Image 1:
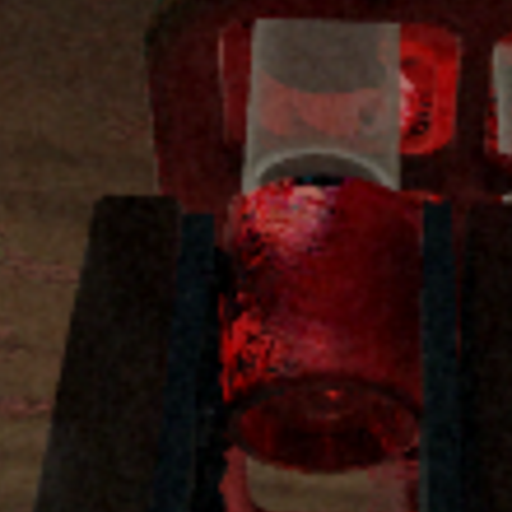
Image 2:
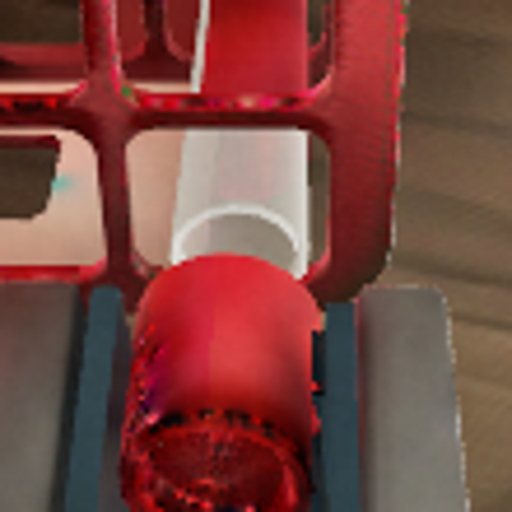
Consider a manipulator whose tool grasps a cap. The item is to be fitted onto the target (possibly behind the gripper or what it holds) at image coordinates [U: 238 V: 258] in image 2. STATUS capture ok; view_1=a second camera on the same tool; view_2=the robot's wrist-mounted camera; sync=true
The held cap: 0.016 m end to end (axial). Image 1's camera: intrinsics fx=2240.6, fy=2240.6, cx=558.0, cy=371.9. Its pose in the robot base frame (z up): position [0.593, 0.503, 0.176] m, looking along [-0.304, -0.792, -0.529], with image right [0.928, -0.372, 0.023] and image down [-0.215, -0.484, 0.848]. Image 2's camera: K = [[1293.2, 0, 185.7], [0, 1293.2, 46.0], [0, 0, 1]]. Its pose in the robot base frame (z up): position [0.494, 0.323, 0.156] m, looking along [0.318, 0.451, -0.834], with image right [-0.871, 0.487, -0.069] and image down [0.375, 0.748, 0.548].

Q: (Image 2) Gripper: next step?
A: Move the cap 1 mm right and 2 mm toward the camera. Then guide it straight on.
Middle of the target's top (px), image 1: (320, 193)
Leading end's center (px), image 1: (327, 230)
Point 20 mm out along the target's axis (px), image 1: (310, 427)
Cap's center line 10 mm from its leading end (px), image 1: (324, 350)
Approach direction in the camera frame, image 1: [-0.02, -0.85, 0.53]
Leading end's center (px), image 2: (228, 320)
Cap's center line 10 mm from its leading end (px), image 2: (221, 418)
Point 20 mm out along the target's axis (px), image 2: (228, 458)
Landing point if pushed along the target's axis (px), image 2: (231, 277)
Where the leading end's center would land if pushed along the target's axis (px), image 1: (329, 176)
